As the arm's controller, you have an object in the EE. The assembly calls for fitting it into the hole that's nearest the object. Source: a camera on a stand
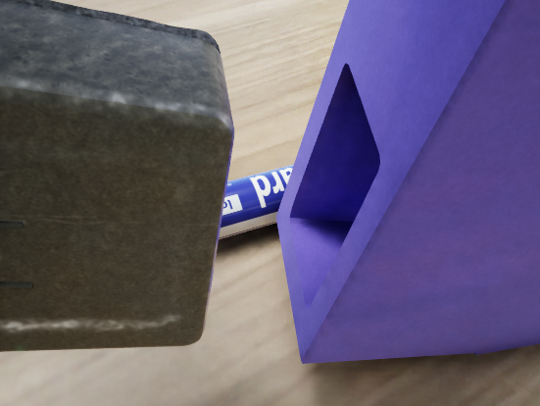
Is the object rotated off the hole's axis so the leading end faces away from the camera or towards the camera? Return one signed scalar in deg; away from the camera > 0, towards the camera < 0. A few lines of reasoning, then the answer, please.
Leading end at (212, 200)
30 mm back along its center line: (18, 184)
If it were straight, that would be at (17, 185)
The difference has a component of 0.8 px away from the camera
At about 1.24 px/mm, that's 0.8 / 1.24 = 0.6 mm
Its back end leans asin(0.6 / 30) = 1° that way, so its leading end points towards the camera
Answer: -1
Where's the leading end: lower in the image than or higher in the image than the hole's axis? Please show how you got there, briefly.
Leading end at (212, 200), hole at (324, 196)
Gap along the axis ≈ 27.6 mm
Pushed straight in, it lands at (350, 210)
Its miss has a component of 11.7 px down in the image
Scale that way ≈ 4.55 px/mm
Offset = 11.7 / 4.55 = 2.6 mm
Answer: lower
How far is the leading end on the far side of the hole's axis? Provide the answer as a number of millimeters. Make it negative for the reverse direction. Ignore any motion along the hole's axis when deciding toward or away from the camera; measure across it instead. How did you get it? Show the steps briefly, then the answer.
Leading end at (212, 200), hole at (324, 196)
Gap along the axis ≈ 27.6 mm
Pushed straight in, it lands at (350, 210)
Its miss has a component of 26.2 px towards the camera
Scale that way ≈ 1.61 px/mm
Offset = 26.2 / 1.61 = 16.3 mm
Answer: -16.3
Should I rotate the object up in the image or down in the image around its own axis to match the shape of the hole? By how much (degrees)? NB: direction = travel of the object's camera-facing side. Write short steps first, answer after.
Across its leading end, its midline runs from (200, 290) to (229, 74)
Matched to the hole, that would run from (199, 275) to (231, 89)
So it's rolled about 10° up in the image
Answer: down, 10°
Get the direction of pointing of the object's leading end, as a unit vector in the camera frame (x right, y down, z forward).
[0.91, 0.03, 0.41]
